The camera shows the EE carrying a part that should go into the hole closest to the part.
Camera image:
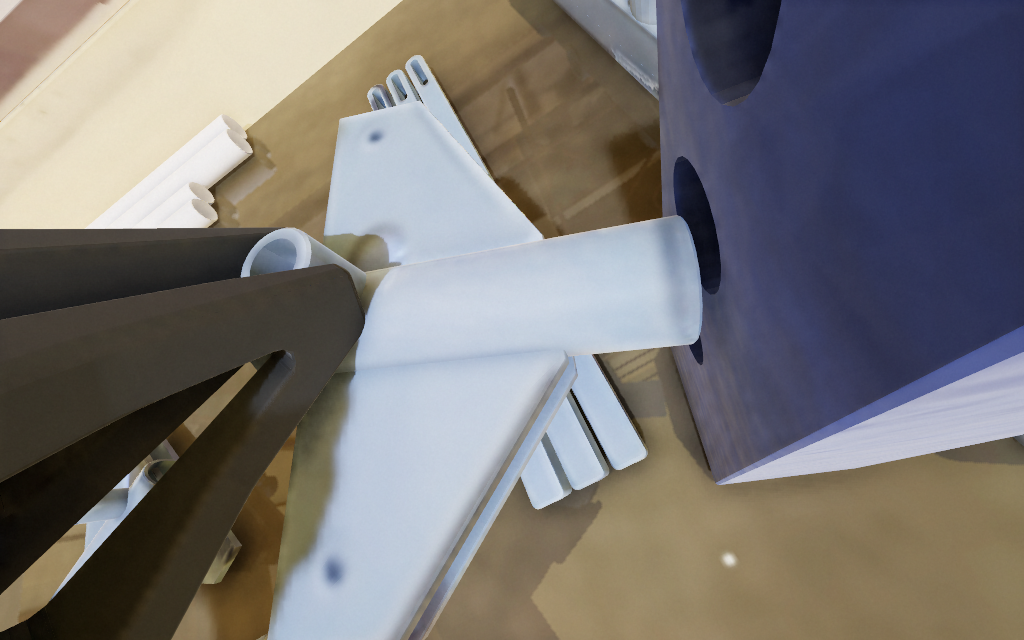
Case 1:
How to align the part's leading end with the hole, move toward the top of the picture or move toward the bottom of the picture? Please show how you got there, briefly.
Leading end at [686, 279], hole at [694, 227]
Gap along the axis ≈ 3.3 mm
Pushed straight in, it lands at [705, 274]
Its miss has a component of 48.2 px toward the bottom of the picture
Scale that way ≈ 5.72 px/mm
Offset = 48.2 / 5.72 = 8.4 mm
Answer: up

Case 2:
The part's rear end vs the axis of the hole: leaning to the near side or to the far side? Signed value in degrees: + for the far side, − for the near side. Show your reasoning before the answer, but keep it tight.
If it were straight, the part would be seen about 80° from end-on
It's seen about 79° from end-on
Its rear end leans 80 - 79 = 1° to the near side, so its leading end points to the far side
Answer: -1

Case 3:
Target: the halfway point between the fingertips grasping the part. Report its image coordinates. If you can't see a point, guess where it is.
[329, 275]

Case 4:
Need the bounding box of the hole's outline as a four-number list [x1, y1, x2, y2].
[673, 155, 720, 294]

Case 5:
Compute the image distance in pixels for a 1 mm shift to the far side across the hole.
1.5

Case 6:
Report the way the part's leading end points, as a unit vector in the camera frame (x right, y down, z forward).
[0.96, -0.13, -0.25]

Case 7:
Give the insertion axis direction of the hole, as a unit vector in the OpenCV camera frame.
[0.93, -0.25, -0.27]
